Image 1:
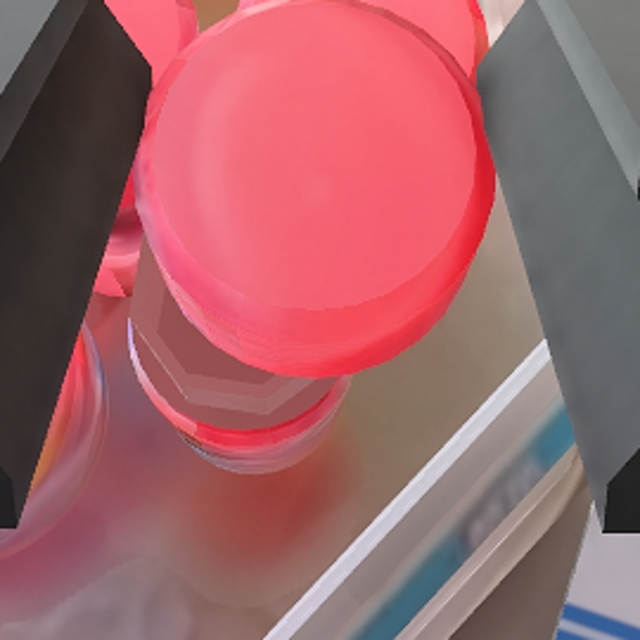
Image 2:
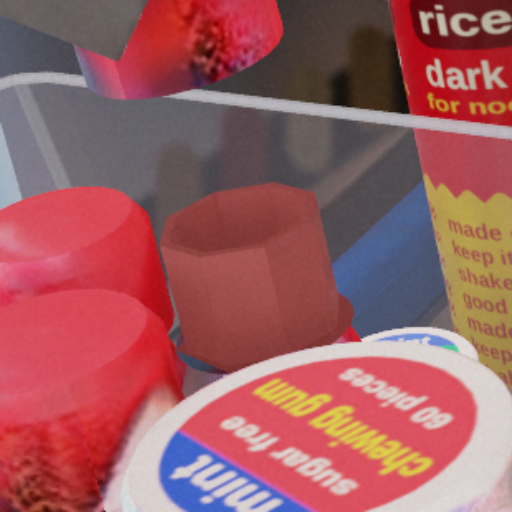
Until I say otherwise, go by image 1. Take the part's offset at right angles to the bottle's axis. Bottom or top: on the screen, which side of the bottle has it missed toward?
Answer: top

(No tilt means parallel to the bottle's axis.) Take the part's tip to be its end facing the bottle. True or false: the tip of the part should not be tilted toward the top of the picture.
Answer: False

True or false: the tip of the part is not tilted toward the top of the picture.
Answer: True

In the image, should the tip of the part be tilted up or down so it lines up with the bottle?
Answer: up

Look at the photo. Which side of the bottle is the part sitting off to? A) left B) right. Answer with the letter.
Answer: B
